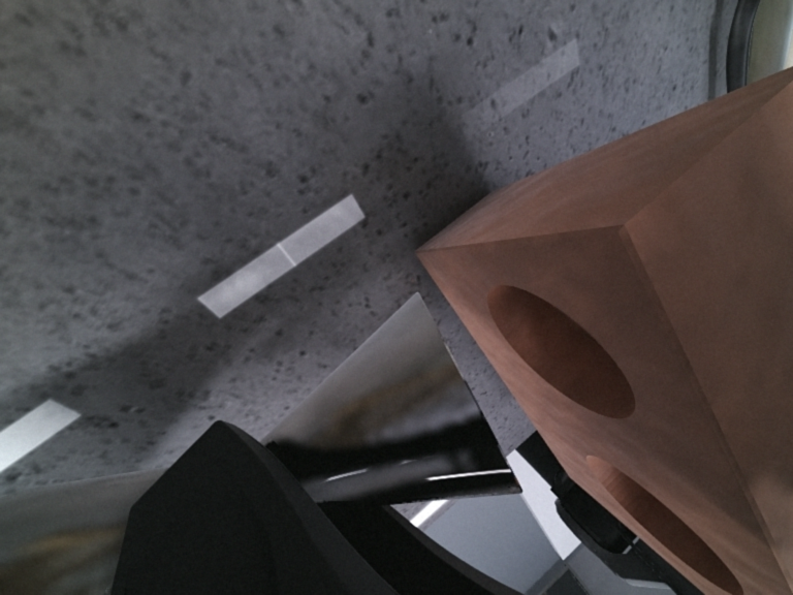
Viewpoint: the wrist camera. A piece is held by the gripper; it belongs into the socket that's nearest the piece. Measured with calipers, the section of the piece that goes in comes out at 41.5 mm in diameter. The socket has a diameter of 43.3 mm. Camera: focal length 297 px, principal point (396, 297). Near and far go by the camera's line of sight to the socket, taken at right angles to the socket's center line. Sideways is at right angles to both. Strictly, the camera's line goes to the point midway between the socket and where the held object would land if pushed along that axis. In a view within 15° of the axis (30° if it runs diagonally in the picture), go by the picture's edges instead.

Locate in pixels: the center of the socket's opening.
(547, 349)

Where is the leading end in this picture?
(464, 380)

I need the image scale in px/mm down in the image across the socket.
4.2

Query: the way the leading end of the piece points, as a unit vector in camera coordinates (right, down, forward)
[0.88, -0.46, -0.07]

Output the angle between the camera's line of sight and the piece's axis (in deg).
90

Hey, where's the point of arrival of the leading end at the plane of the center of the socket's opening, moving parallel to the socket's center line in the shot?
(549, 307)

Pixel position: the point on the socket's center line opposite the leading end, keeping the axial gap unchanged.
(478, 410)

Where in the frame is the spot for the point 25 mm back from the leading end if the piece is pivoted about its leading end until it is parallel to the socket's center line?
(369, 462)

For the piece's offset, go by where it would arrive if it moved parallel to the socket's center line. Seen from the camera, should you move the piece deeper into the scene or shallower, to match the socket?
Deeper

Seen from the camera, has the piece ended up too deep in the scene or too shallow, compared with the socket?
Too shallow

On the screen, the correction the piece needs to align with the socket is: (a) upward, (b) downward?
(b) downward

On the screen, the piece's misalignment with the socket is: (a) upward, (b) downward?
(a) upward

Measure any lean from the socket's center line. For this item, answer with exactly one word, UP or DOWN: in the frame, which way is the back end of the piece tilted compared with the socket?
UP

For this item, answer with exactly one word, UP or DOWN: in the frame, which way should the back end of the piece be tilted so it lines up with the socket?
DOWN

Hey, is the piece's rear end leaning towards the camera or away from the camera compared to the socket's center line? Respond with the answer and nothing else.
away

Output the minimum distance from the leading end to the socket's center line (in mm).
20.0
